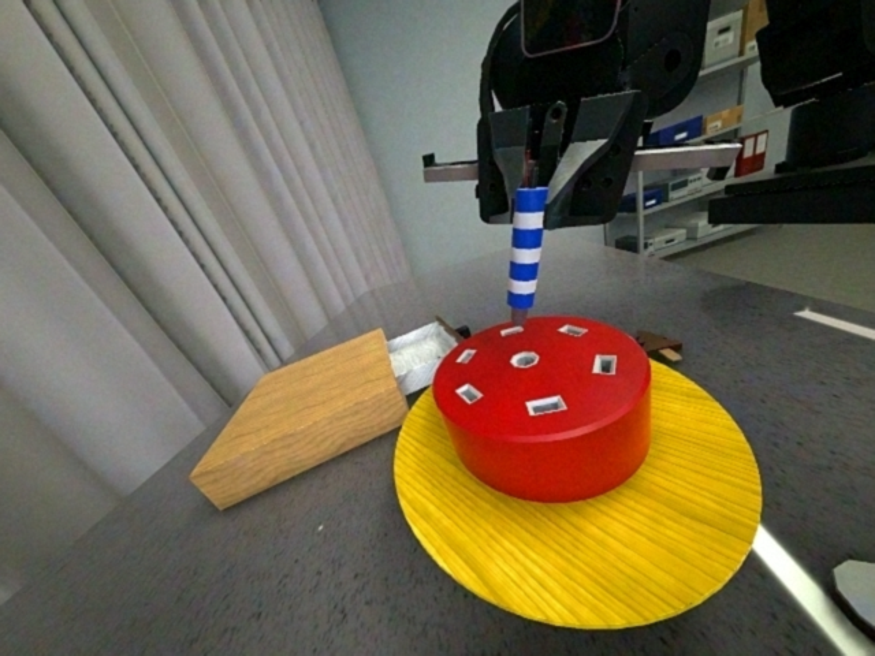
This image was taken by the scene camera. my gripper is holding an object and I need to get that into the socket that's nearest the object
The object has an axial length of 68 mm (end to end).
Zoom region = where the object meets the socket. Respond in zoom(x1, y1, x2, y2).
zoom(450, 250, 590, 390)
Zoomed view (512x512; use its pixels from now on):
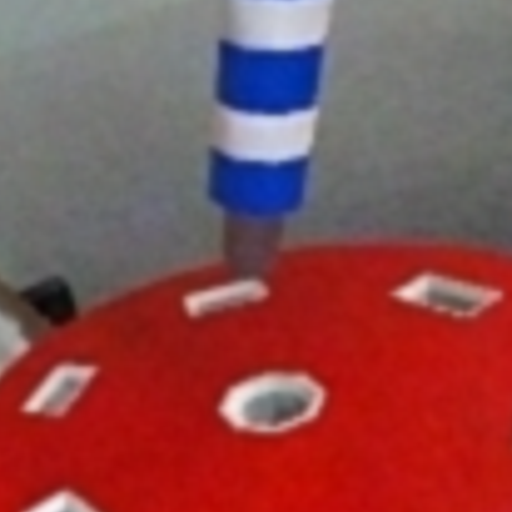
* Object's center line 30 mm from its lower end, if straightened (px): (203, 63)
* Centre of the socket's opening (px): (271, 401)
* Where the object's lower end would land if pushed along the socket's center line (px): (273, 390)
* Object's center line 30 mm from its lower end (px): (270, 59)
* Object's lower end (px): (248, 271)

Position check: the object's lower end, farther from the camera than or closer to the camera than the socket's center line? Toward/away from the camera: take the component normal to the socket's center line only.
Farther

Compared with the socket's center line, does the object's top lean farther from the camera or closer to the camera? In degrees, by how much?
Closer, 5°
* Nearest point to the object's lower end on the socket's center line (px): (244, 280)

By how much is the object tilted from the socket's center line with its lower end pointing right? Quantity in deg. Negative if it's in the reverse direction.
-15
